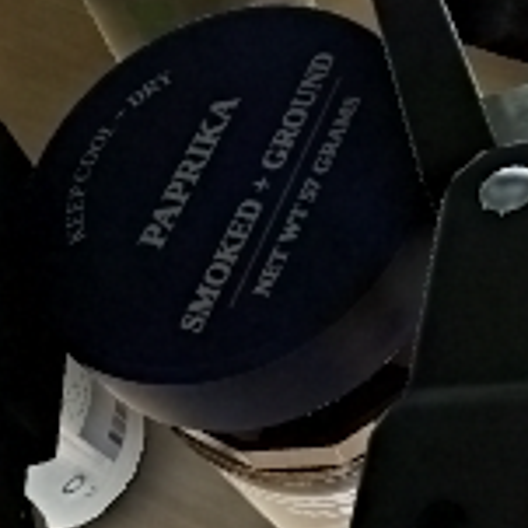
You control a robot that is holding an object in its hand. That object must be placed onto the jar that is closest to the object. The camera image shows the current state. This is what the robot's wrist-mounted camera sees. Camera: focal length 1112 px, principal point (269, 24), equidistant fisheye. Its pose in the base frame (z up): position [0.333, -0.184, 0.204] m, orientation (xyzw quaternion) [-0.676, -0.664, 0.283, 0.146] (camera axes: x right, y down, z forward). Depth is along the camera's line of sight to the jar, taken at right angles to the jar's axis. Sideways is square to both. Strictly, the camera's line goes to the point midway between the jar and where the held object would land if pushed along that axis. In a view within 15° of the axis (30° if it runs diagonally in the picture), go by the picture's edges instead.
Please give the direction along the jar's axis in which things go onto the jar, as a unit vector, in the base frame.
[0.00, 0.00, -1.00]

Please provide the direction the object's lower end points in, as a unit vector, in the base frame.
[0.11, 0.19, -0.97]

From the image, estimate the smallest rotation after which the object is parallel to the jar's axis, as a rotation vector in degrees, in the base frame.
[-11, 6, 0]

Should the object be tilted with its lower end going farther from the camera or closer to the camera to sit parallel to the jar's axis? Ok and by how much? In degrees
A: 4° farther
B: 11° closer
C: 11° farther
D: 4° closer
C

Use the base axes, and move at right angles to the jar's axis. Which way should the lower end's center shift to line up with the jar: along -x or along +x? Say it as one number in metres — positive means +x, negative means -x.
0.001

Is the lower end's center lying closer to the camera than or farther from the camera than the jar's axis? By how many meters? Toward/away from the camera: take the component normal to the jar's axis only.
0.002 m farther

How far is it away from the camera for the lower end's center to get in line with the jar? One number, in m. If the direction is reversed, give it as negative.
-0.002

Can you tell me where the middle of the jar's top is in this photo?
(284, 287)

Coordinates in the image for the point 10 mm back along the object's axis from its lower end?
(219, 190)

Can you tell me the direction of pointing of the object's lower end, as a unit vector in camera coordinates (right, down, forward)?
[0.37, 0.64, 0.68]

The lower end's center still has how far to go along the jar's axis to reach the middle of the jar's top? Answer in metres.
0.013 m

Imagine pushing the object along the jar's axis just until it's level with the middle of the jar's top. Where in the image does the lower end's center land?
(274, 277)
